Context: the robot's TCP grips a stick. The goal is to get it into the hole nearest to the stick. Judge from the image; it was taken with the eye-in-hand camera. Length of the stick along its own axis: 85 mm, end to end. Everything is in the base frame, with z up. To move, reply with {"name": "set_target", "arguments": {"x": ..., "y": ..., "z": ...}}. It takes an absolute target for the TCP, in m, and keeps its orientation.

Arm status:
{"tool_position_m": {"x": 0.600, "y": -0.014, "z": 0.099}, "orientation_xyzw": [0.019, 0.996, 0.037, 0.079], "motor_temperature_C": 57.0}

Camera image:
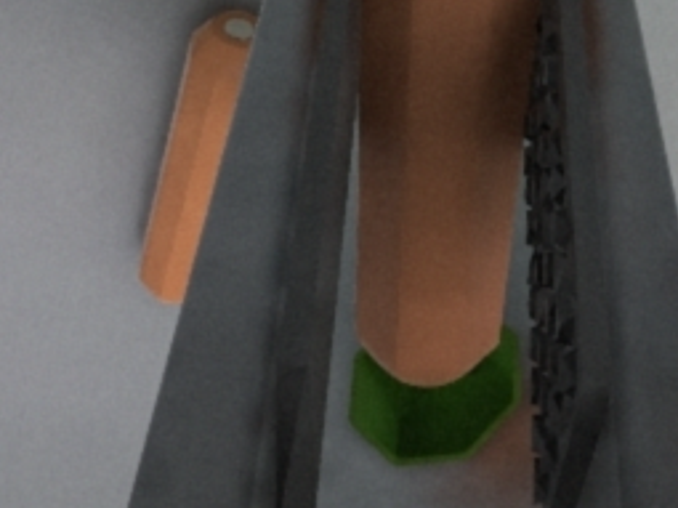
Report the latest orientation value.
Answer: [0.019, 0.996, 0.037, 0.079]
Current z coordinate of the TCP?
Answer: 0.099
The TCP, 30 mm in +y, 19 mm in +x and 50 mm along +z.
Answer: {"name": "set_target", "arguments": {"x": 0.619, "y": 0.016, "z": 0.149}}
